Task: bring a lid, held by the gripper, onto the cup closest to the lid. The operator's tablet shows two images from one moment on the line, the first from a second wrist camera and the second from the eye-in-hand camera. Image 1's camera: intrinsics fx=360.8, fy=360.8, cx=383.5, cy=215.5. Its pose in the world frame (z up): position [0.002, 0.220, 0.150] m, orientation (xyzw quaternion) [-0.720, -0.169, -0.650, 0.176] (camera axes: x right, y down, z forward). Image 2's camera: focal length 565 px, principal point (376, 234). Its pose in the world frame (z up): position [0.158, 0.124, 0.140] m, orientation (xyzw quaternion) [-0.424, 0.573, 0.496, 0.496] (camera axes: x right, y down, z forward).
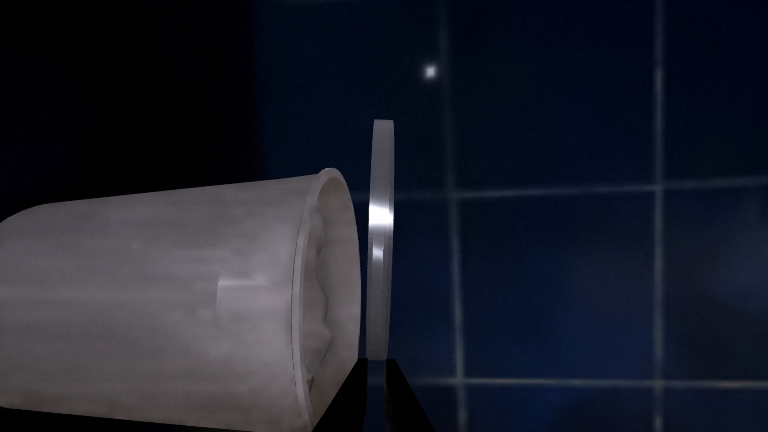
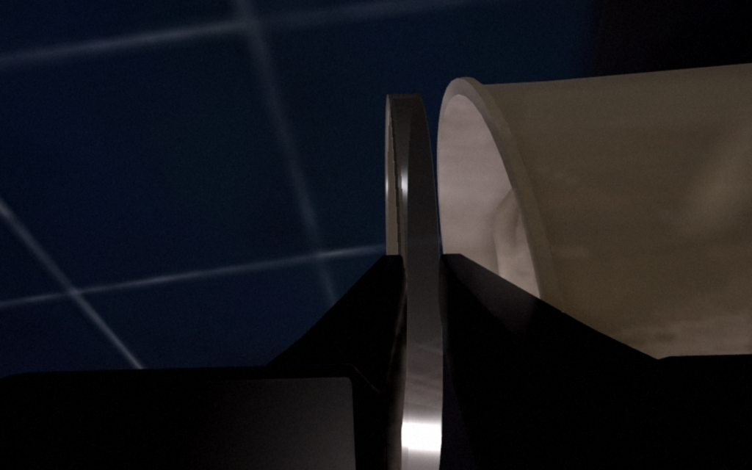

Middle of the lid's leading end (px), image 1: (371, 237)
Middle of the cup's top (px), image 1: (340, 295)
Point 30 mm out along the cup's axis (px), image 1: (408, 294)
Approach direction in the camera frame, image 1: [-1.00, 0.03, 0.09]
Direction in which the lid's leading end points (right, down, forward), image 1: [-1.00, -0.03, -0.01]
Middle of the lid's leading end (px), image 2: (419, 287)
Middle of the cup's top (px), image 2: (481, 312)
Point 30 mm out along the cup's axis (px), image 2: (360, 331)
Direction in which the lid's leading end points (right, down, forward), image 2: [1.00, -0.03, 0.00]
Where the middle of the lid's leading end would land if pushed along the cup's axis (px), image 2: (456, 282)
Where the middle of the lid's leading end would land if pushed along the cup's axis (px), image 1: (349, 238)
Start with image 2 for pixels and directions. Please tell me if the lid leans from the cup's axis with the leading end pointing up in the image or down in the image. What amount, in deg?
Down, 7°
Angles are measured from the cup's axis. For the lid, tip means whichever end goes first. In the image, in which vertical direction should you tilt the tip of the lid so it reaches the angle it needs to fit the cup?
Up
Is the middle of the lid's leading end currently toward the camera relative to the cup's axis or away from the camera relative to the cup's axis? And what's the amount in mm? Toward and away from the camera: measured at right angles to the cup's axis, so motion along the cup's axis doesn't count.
Away, 32.6 mm
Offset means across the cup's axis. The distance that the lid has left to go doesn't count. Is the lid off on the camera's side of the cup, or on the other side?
the other side
